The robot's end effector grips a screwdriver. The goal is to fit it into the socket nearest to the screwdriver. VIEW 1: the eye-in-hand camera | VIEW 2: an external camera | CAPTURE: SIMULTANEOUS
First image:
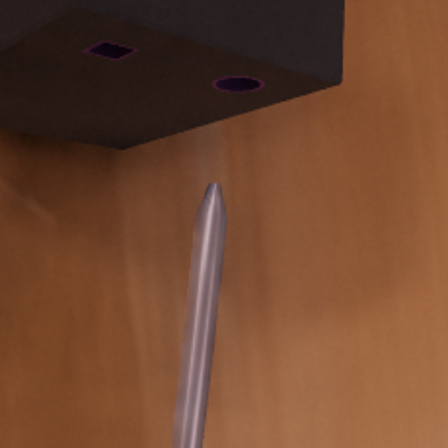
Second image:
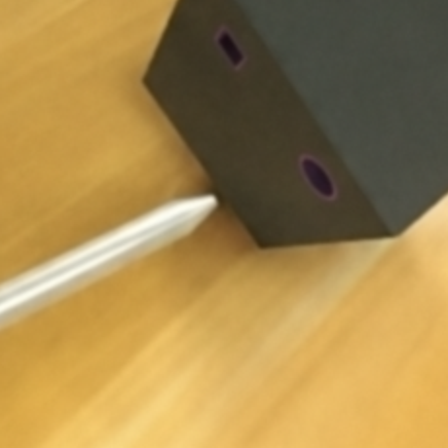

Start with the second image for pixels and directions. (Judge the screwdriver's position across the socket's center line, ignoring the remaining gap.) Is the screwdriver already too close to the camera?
Yes
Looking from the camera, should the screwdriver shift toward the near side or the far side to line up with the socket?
Far side
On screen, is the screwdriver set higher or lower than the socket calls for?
higher
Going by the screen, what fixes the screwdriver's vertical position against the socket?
Bring it lower
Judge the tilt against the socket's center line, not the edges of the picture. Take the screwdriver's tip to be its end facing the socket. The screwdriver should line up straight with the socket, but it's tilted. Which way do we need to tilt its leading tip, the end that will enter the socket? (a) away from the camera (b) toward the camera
b
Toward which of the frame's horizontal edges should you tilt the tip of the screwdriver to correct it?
Toward the top edge
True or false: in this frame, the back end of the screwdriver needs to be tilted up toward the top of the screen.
False
